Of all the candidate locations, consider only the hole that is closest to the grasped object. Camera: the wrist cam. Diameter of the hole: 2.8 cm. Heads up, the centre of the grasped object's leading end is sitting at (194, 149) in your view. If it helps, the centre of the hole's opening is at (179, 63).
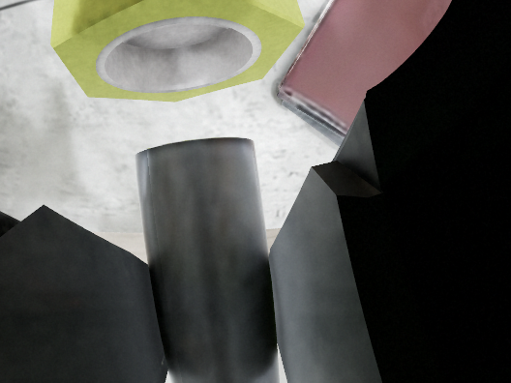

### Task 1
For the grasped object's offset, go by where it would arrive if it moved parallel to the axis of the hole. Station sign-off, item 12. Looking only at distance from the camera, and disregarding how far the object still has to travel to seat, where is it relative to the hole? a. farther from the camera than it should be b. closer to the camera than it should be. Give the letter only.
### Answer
a

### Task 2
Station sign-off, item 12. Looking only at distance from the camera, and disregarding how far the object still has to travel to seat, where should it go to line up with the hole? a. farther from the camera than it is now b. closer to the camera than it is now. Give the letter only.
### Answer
b

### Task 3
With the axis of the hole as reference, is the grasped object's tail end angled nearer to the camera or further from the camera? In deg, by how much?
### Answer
0 deg

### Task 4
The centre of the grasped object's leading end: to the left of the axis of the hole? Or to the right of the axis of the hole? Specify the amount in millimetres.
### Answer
right, 1 mm

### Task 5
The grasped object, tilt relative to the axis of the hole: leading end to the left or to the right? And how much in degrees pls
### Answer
right, 1 deg

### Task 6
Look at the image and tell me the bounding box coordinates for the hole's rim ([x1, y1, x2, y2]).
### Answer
[104, 22, 252, 90]

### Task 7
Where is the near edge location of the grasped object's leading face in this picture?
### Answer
(192, 138)

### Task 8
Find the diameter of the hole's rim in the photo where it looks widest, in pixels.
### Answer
149 px

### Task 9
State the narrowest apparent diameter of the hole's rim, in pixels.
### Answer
65 px

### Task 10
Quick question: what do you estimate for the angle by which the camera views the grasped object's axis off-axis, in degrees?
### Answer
82 deg

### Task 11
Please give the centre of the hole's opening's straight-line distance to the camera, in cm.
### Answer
5.7 cm

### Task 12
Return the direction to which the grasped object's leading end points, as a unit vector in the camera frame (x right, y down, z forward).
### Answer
[-0.13, -0.98, 0.13]

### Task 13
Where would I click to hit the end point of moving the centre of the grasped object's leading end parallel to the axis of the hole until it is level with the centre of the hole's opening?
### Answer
(185, 85)

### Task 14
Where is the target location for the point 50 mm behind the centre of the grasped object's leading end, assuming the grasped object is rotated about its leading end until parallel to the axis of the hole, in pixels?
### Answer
(226, 359)
